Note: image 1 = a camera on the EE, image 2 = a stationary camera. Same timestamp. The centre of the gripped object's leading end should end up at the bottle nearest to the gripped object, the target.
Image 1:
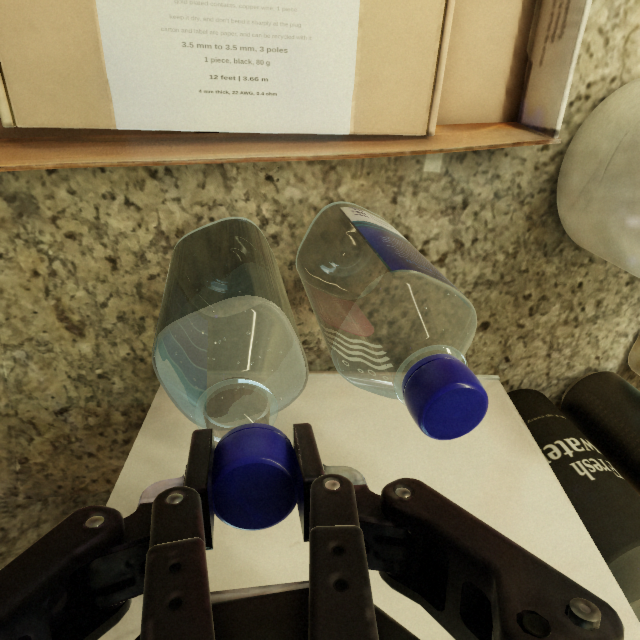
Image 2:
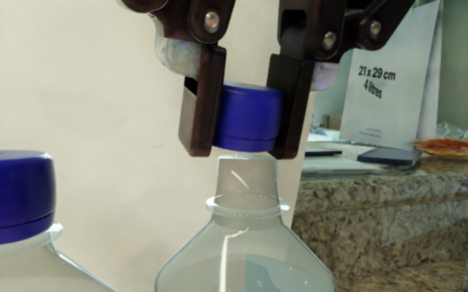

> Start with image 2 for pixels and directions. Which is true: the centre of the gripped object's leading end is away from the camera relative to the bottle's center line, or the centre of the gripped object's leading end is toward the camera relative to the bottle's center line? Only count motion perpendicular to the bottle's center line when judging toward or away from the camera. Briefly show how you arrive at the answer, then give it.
Image 2: leading end at (236, 142), bottle at (248, 157)
Image 1: leading end at (254, 456), bottle at (239, 445)
Let g be the gap along the axis, d the offset away from image 2's camera, and s the offset to the right in image 2
s ≈ -4.5 mm
In image 2 it looks 5.8 mm out along the axis: 0.99 g + 0.13 d = 5.8
In image 1 it looks 4.3 mm out along the axis: 0.69 g + 0.66 d - 0.3 s = 4.3
Solving: g = 6.1 mm, d = -1.9 mm
Answer: toward
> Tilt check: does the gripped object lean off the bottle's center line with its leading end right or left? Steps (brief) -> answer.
Leading end at (236, 142)
20 mm back along its center line: (244, 90)
If it were straight, that would be at (237, 89)
The difference has a component of 6.7 px right
At about 2.68 px/mm, that's 6.7 / 2.68 = 2.5 mm
Its rear end leans asin(2.5 / 20) = 7° that way, so its leading end points left
Answer: left
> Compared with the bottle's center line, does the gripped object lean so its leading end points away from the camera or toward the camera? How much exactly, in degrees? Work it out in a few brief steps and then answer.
If it were straight, the gripped object would be seen about 85° from end-on
It's seen about 77° from end-on
Its rear end leans 85 - 77 = 8° toward the camera, so its leading end points away from the camera
Answer: away, 8 degrees
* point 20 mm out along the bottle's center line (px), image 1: (242, 488)
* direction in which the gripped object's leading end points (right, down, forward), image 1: [-0.14, -0.33, 0.93]
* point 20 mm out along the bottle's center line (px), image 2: (249, 105)
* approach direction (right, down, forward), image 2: [-0.02, 0.99, 0.10]
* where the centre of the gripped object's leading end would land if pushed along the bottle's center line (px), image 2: (236, 158)
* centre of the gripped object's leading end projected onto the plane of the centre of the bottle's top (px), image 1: (252, 444)
